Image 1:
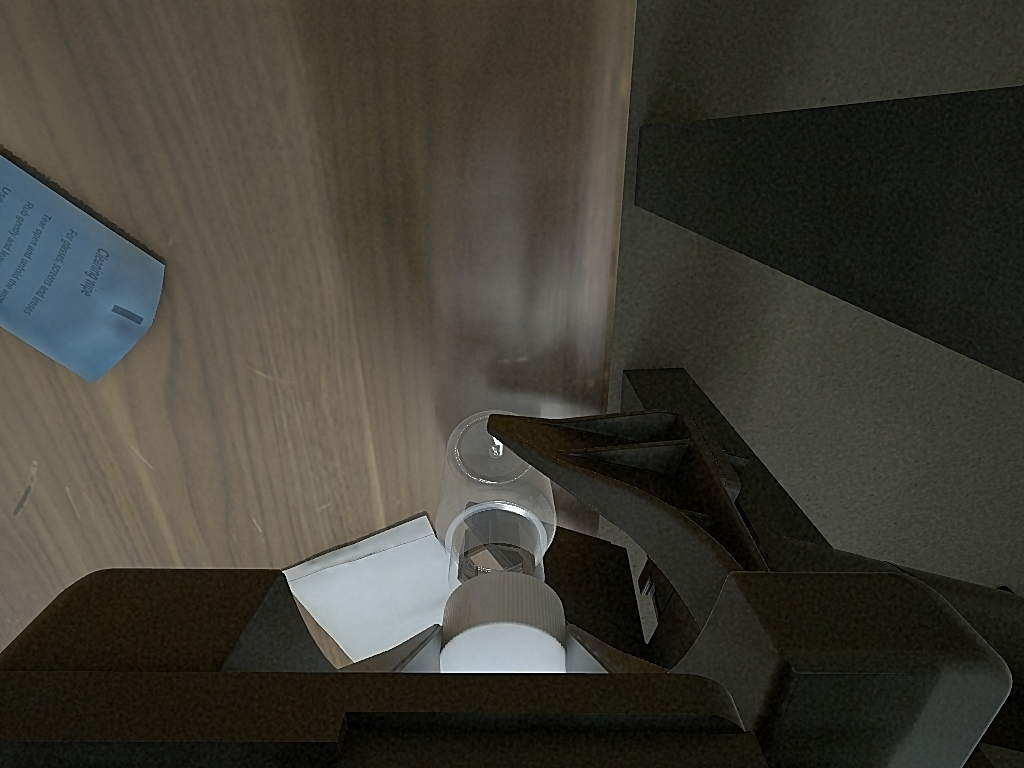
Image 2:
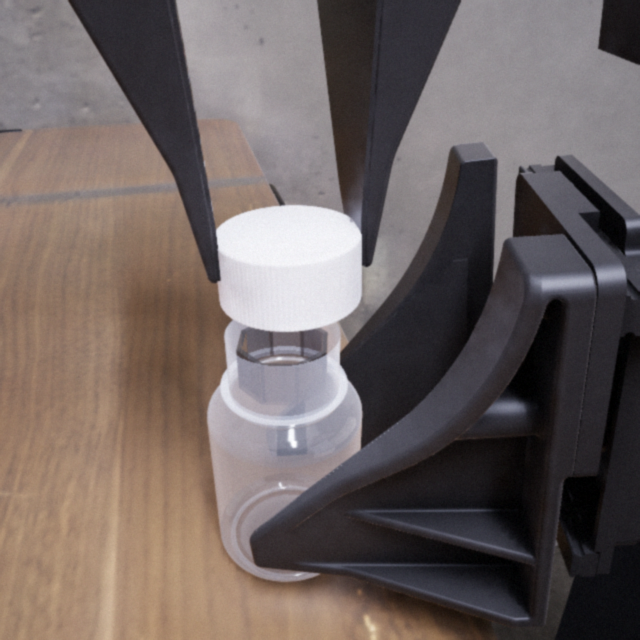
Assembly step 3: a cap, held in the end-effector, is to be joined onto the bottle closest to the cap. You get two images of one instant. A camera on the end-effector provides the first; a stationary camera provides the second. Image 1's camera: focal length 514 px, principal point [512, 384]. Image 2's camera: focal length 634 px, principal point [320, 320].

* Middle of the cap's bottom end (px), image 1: [503, 615]
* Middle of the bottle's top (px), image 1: [496, 573]
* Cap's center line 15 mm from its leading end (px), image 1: [503, 660]
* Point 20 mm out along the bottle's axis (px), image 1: [496, 624]
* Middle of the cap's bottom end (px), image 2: [290, 294]
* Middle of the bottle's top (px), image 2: [282, 340]
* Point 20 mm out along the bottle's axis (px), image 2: [280, 276]
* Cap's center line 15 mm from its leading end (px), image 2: [288, 242]
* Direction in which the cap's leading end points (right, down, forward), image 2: [0.02, 0.86, 0.52]
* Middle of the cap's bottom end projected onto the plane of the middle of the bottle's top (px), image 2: [292, 343]
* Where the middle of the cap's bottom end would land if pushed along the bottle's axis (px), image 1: [503, 578]

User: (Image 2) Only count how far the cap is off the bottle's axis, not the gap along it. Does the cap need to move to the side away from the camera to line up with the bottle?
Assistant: Yes

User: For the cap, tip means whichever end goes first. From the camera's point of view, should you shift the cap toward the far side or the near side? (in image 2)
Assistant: The far side

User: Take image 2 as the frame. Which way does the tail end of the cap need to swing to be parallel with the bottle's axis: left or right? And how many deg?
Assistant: Right, 1 deg

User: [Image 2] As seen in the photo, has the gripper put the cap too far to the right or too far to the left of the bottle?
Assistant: It has put it too far to the right.

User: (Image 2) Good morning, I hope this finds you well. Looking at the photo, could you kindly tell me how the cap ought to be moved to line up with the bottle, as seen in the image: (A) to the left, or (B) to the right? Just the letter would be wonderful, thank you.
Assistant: A
